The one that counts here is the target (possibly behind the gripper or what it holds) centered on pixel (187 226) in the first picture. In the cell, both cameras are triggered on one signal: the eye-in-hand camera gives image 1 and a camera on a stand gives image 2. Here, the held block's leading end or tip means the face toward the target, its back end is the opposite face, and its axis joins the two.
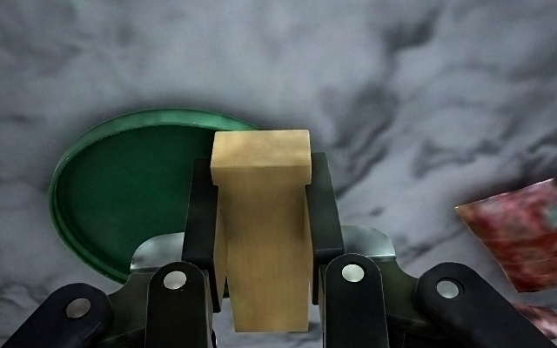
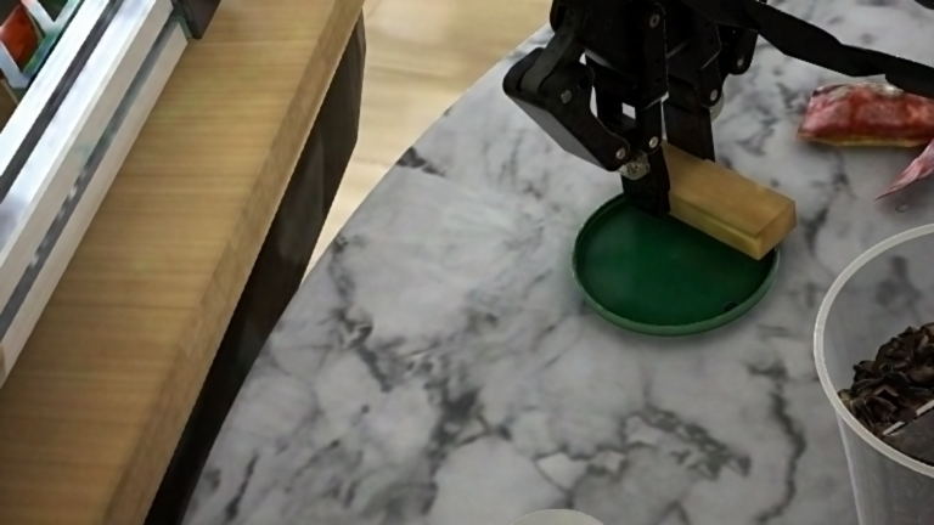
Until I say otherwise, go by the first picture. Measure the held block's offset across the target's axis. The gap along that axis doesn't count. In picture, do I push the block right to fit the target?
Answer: No
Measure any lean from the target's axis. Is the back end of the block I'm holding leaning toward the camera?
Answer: Yes.
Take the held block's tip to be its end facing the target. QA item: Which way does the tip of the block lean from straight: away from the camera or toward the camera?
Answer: The tip leans 2° away from the camera.
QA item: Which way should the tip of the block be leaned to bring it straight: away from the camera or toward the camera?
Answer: The tip should be leaned 2° toward the camera.
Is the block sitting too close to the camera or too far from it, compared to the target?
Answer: Too close
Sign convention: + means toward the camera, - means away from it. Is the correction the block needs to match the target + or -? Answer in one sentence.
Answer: The correction is -.
